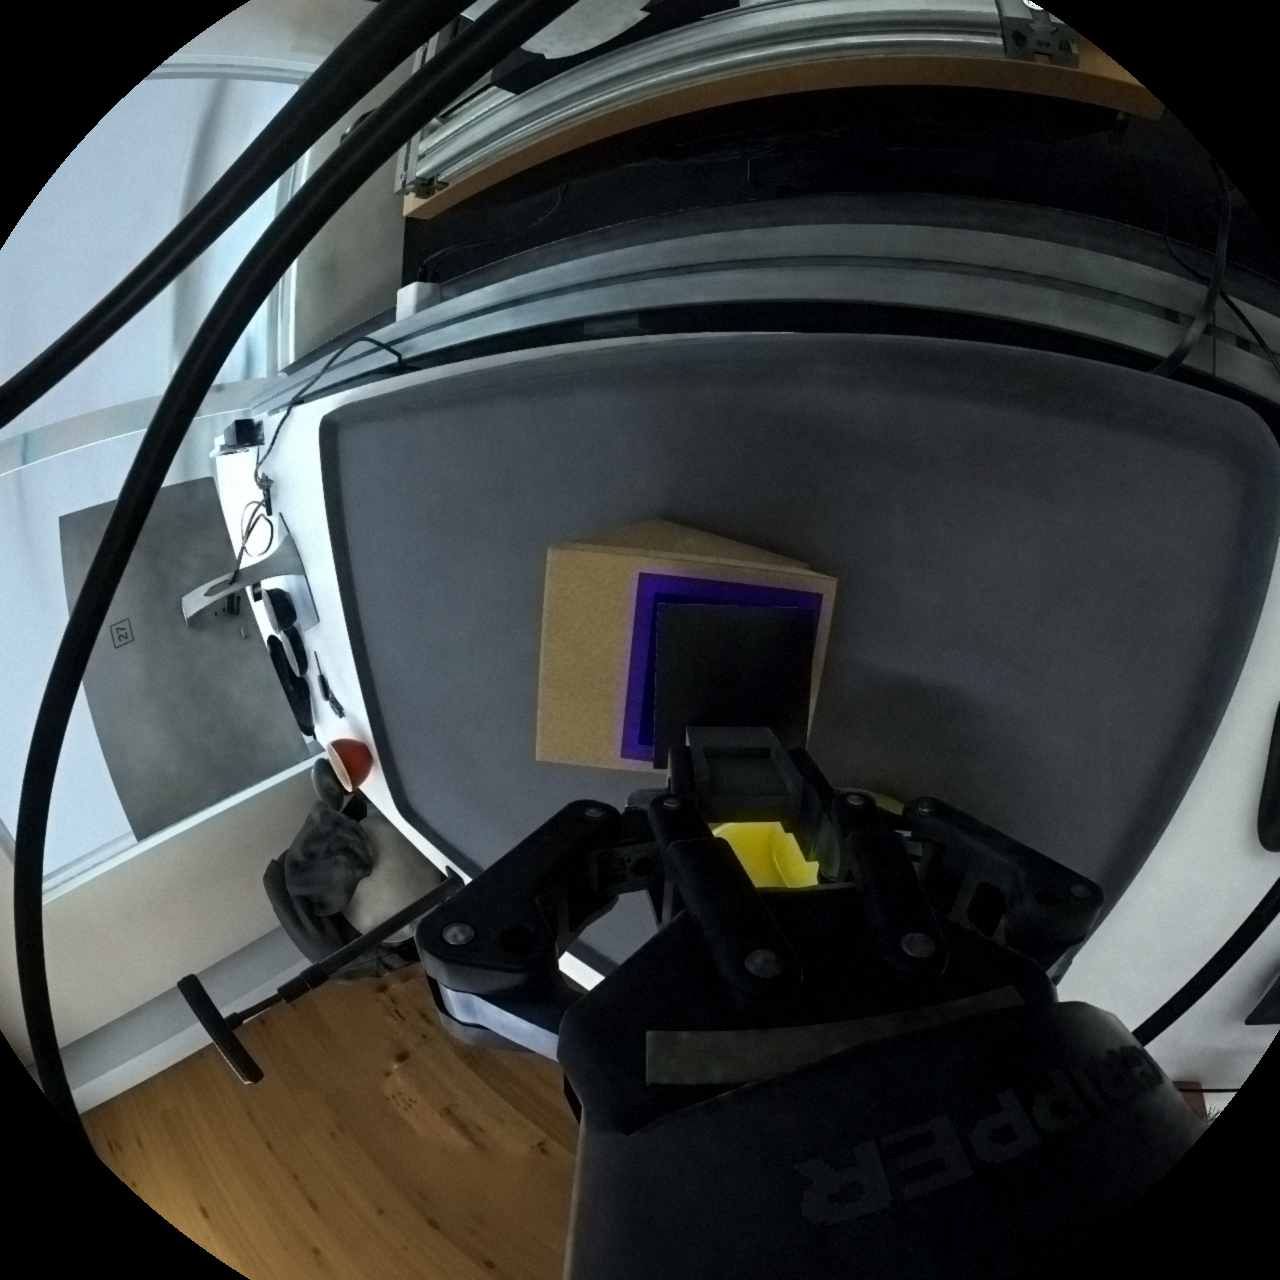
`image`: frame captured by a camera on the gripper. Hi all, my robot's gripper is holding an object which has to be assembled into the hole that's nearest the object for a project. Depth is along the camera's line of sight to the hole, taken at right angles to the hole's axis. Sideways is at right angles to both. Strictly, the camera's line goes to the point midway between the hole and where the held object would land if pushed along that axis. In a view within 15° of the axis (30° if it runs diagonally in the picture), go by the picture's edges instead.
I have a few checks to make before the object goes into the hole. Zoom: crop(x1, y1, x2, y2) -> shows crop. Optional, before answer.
crop(620, 510, 900, 790)
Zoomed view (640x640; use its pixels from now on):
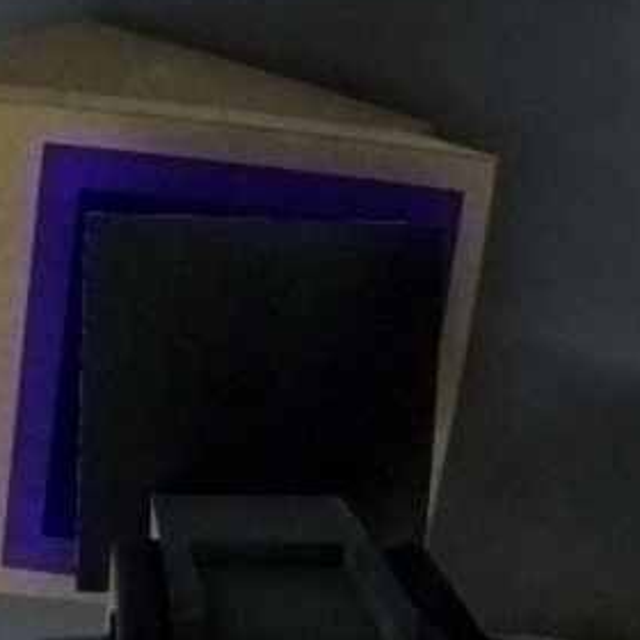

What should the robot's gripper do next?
Swing the object's tail end 4° away from the viewer, pivoting on its leading end. Twist it 5° clockwise, as seen from its tail end. Move the object 2.6 mm to the left. Then slide it straight in.
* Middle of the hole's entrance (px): (231, 386)
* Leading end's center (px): (257, 404)
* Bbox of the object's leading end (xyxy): [75, 213, 440, 574]
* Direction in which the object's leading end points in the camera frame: [0.03, -0.16, 0.99]
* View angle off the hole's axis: 19°
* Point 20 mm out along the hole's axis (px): (250, 423)
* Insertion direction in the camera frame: [0.00, -0.22, 0.98]
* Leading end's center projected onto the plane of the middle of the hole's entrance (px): (243, 379)
